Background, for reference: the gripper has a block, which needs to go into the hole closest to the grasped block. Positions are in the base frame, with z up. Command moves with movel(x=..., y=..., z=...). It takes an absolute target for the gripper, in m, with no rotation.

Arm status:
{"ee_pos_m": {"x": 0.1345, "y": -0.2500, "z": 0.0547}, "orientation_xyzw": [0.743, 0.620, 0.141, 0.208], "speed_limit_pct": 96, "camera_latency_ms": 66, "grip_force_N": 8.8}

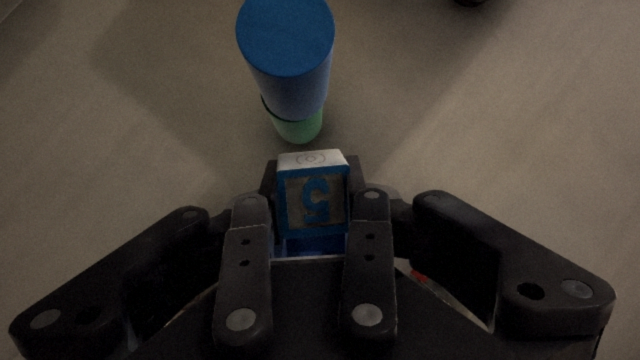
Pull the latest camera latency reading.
66 ms
